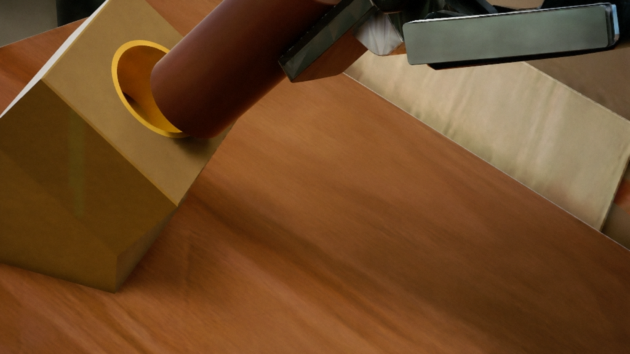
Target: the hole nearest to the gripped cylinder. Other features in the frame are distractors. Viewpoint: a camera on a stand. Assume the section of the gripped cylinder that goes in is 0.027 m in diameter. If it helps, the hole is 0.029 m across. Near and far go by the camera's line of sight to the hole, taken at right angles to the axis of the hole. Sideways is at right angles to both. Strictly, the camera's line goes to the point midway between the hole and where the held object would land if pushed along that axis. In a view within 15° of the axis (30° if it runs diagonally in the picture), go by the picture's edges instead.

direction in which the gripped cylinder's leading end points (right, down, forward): [-0.61, 0.48, 0.64]
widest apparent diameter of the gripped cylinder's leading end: 95 px
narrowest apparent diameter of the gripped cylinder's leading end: 62 px
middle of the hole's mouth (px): (159,88)
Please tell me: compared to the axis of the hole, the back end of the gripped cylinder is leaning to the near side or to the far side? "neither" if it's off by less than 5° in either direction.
neither
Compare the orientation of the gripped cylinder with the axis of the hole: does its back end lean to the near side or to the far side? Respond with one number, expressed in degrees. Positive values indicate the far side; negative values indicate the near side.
-1
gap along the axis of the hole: 7 mm
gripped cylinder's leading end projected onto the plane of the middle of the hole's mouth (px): (176,109)
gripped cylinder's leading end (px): (189,97)
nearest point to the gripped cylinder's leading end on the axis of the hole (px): (172,76)
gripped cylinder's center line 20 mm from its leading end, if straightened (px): (231,61)
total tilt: 1°
